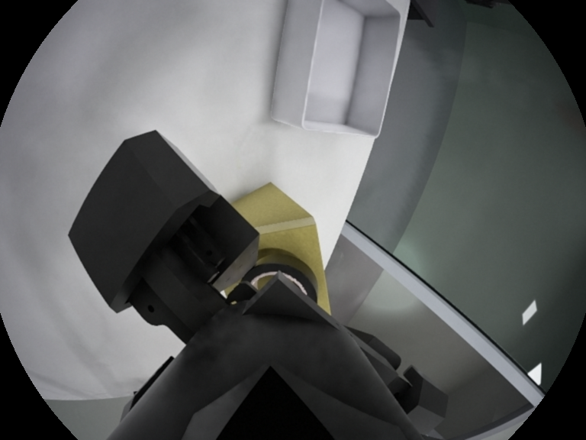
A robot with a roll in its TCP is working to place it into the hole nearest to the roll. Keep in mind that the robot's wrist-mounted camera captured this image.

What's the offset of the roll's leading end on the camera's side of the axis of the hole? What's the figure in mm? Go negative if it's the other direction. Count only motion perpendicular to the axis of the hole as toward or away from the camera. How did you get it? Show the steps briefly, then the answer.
Leading end at (281, 287), hole at (273, 282)
Gap along the axis ≈ 3.8 mm
Pushed straight in, it lands at (282, 285)
Its miss has a component of 1.2 px farther from the camera
Scale that way ≈ 1.14 px/mm
Offset = 1.2 / 1.14 = 1.1 mm
=> -1.1
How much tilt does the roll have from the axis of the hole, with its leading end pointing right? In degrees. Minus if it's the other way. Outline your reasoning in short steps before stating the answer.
Leading end at (281, 287)
10 mm back along its center line: (279, 293)
If it were straight, that would be at (280, 294)
The difference has a component of 1.6 px left
At about 1.43 px/mm, that's 1.6 / 1.43 = 1.1 mm
Its back end leans asin(1.1 / 10) = 6° that way, so its leading end points right
=> 6
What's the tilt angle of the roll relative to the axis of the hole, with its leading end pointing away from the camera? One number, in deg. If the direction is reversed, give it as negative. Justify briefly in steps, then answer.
If it were straight, the roll would be seen about 29° from end-on
It's seen about 28° from end-on
Its back end leans 29 - 28 = 1° closer to the camera, so its leading end points farther from the camera
=> 1
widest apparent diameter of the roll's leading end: 72 px
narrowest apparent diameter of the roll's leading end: 62 px
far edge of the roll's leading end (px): (275, 316)
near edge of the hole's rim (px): (279, 248)
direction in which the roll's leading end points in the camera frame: [0.13, -0.14, 0.98]
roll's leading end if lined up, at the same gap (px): (272, 284)
